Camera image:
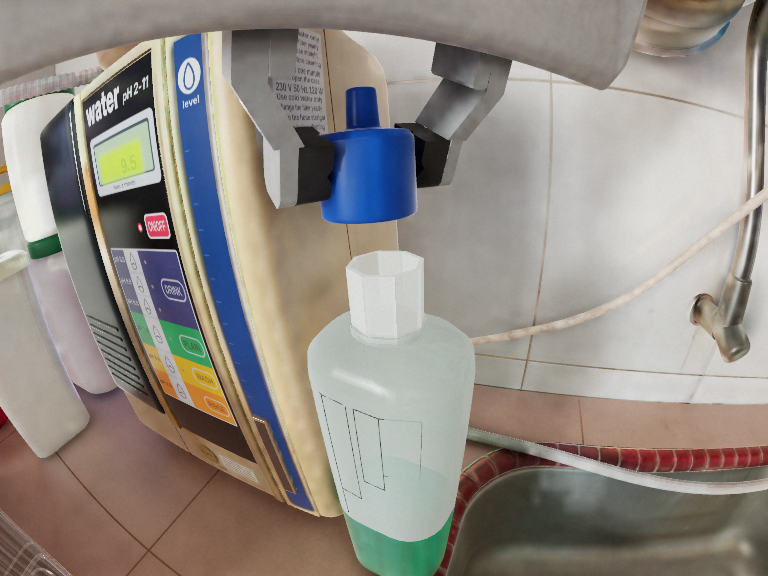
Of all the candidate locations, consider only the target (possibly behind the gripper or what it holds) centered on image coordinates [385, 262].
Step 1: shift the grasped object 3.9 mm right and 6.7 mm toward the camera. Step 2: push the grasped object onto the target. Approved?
Yes. It's already straight, so go ahead.
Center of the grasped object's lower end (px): [369, 213]
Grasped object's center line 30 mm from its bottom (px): [362, 114]
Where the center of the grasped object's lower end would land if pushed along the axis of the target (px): [372, 256]
